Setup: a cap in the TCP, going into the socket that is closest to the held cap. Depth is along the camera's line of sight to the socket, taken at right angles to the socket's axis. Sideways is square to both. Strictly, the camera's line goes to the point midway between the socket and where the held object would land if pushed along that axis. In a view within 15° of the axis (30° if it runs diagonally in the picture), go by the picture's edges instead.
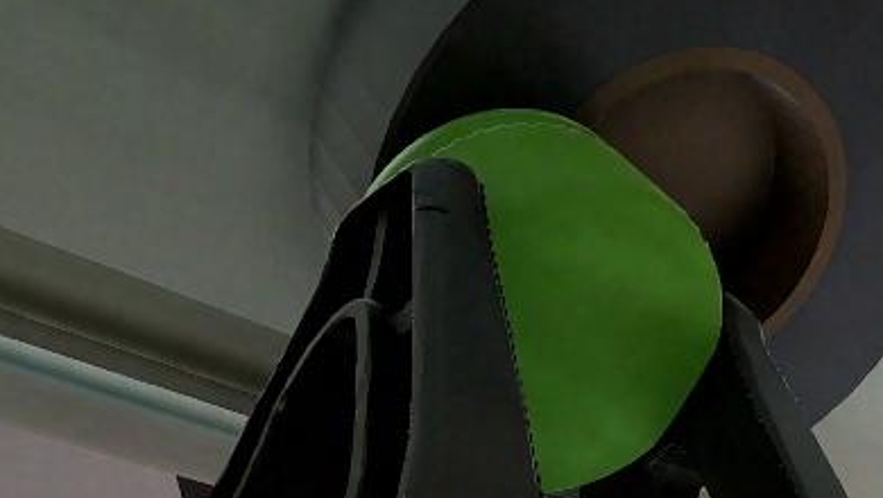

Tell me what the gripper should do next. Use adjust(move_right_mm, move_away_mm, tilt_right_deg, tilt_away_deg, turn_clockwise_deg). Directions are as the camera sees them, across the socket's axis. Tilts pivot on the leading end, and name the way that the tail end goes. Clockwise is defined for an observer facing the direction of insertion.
adjust(15.6, 14.1, 0, 0, 0)

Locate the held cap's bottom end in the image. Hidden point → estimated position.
[496, 259]

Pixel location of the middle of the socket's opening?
[689, 223]

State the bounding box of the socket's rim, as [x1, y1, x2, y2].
[538, 67, 829, 366]

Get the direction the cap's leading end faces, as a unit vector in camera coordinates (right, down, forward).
[-0.40, -0.41, 0.82]

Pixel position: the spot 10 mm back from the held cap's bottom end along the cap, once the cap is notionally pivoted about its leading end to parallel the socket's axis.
[534, 304]

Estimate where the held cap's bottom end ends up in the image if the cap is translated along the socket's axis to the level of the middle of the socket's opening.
[489, 250]

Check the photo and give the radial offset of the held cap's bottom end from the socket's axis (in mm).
21.0
